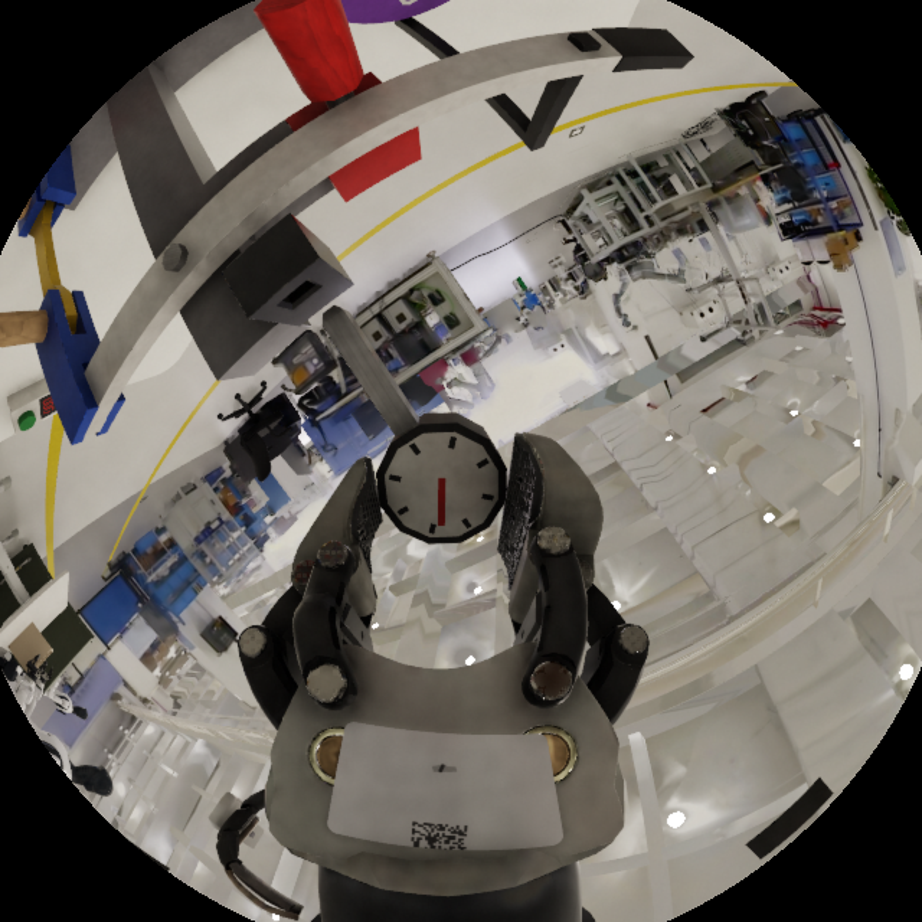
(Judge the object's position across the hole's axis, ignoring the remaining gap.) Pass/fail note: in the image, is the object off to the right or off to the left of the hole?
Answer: Off to the right
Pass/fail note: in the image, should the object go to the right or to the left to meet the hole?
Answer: To the left
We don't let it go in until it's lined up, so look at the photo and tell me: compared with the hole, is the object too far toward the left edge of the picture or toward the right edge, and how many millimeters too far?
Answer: Toward the right edge, 6 mm
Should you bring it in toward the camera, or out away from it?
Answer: In toward the camera
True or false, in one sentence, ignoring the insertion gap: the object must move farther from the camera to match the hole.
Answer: False, it must not move farther from the camera.
